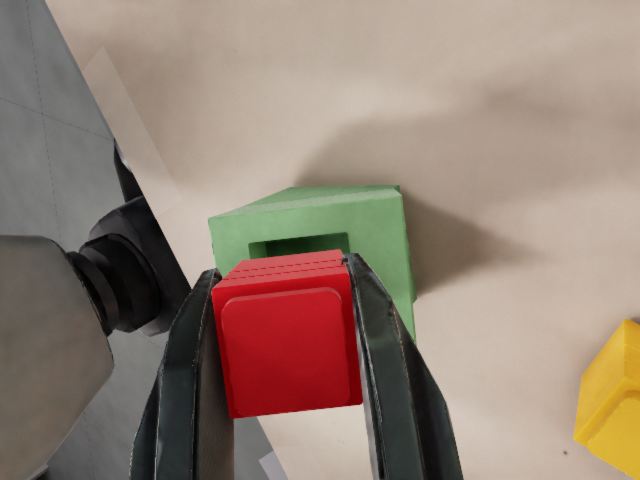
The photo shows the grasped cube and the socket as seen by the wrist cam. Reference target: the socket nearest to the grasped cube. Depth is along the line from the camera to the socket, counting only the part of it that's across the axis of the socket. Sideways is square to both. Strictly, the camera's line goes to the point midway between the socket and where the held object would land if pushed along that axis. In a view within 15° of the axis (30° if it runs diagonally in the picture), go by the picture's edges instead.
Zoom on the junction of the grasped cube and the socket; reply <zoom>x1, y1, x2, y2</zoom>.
<zoom>220, 180, 440, 400</zoom>
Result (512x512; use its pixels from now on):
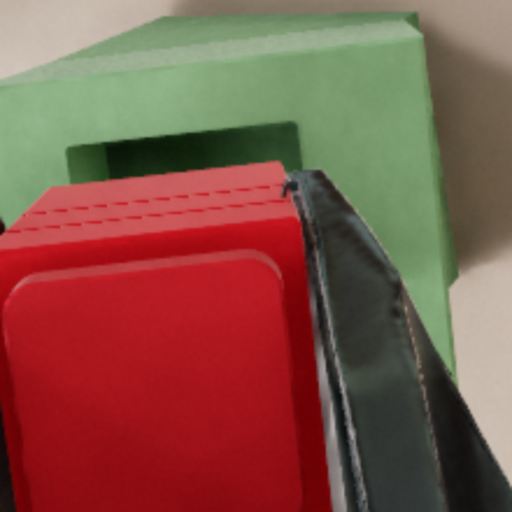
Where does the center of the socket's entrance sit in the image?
[194, 248]
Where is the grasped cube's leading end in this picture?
[177, 290]
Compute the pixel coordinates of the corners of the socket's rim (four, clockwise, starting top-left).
[64, 146], [297, 120], [324, 348], [98, 368]
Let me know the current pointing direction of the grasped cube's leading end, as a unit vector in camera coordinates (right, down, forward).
[0.00, -0.12, 0.99]
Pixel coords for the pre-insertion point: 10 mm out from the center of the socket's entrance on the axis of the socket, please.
[185, 266]
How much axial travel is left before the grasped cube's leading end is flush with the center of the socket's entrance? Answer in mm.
15.9 mm
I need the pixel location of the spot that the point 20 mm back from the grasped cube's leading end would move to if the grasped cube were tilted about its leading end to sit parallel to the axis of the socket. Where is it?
[153, 341]
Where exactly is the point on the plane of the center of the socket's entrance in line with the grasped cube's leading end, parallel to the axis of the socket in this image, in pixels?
[193, 258]
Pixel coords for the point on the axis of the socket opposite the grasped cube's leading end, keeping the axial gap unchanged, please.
[179, 278]
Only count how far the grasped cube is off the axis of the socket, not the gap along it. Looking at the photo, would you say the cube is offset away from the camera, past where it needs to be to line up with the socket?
Yes
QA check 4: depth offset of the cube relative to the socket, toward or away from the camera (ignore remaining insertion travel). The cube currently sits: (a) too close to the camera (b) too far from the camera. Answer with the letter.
b
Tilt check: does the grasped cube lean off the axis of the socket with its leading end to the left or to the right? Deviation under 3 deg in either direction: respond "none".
Left
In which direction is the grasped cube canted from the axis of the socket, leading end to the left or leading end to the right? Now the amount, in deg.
4 deg left
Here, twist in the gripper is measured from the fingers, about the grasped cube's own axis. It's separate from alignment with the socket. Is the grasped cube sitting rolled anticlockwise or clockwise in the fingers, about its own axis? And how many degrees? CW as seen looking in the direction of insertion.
0 deg
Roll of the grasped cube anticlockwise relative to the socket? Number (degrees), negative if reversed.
-1
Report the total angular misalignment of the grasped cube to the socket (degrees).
6
